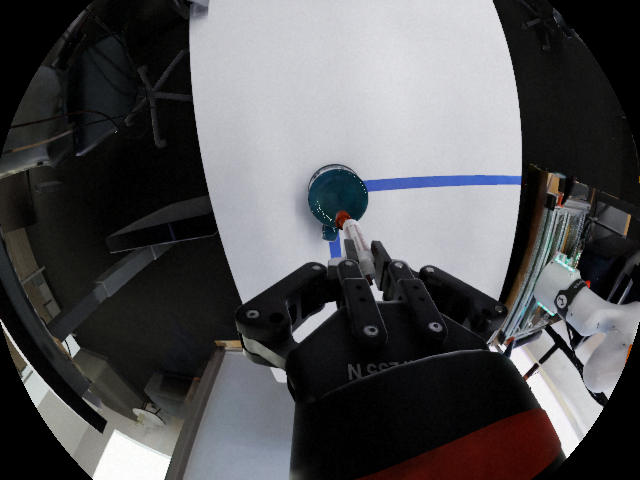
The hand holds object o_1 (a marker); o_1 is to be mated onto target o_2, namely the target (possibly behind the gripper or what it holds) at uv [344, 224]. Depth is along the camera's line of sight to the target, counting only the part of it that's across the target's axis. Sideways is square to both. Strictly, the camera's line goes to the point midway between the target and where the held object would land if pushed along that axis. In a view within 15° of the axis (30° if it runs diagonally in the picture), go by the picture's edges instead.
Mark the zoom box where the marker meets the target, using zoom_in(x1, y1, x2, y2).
zoom_in(300, 170, 400, 270)
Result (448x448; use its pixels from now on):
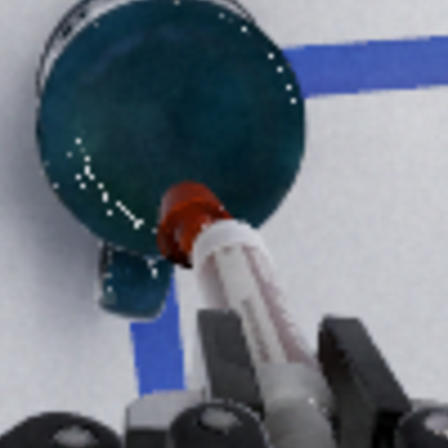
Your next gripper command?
Move the marker 5.6 mm left and 5.0 mm toward the camera. Then push it straight on.
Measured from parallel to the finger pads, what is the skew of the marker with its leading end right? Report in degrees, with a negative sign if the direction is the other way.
0.2
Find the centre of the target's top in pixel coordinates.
(199, 242)
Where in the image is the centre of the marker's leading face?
(228, 255)
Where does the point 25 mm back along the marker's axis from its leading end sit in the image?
(241, 292)
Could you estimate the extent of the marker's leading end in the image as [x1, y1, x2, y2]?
[191, 219, 265, 291]
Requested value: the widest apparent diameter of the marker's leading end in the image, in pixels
75
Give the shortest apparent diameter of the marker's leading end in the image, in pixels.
70
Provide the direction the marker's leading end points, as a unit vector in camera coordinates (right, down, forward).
[0.02, -0.36, 0.93]
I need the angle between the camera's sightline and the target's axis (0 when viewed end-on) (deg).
19.2
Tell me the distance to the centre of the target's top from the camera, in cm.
24.2 cm
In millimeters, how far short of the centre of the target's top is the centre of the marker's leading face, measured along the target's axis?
Can't tell exactly from this far: about 0 to 20 mm. A closer look would help.
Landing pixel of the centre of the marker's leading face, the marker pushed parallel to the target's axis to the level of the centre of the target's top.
(227, 253)
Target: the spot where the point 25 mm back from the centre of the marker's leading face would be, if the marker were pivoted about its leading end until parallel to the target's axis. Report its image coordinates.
(242, 294)
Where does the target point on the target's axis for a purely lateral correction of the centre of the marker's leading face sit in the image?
(199, 244)
